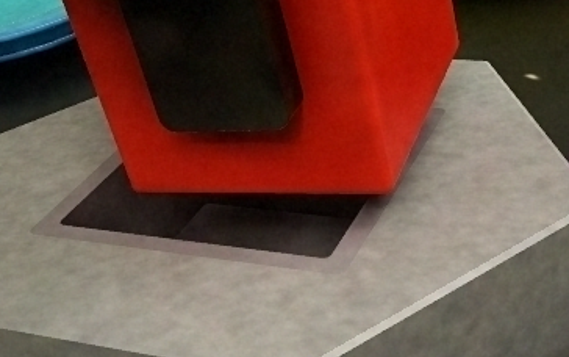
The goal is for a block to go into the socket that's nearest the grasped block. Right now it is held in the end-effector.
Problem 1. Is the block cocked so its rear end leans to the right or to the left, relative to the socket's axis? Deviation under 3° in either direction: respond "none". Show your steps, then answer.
Bottom at x=302, y=118
10 mm back along its center line: x=289, y=68
If it were straight, that would be at x=296, y=65
The difference has a component of 7.6 px to the left
At about 5.87 px/mm, that's 7.6 / 5.87 = 1.3 mm
Its rear end leans asin(1.3 / 10) = 7° that way, so its bottom points to the right
Final answer: Left

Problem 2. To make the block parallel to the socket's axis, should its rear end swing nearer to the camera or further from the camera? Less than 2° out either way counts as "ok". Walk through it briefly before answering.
Bottom at x=302, y=118
10 mm back along its center line: x=289, y=68
If it were straight, that would be at x=296, y=65
The difference has a component of 1.4 px nearer to the camera
At about 2.26 px/mm, that's 1.4 / 2.26 = 0.6 mm
Its rear end leans asin(0.6 / 10) = 3° that way, so its bottom points further from the camera
Final answer: Further

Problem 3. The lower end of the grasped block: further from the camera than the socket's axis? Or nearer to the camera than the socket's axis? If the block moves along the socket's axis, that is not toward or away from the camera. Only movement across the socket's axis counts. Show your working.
Bottom at x=302, y=118, socket at x=248, y=167
Gap along the axis ≈ 5.4 mm
Pushed straight in, it lands at x=305, y=145
Its miss has a component of 14.2 px further from the camera
Scale that way ≈ 2.58 px/mm
Offset = 14.2 / 2.58 = 5.5 mm
Final answer: Further
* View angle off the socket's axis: 63°
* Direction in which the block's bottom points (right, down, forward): [0.25, 0.80, 0.54]
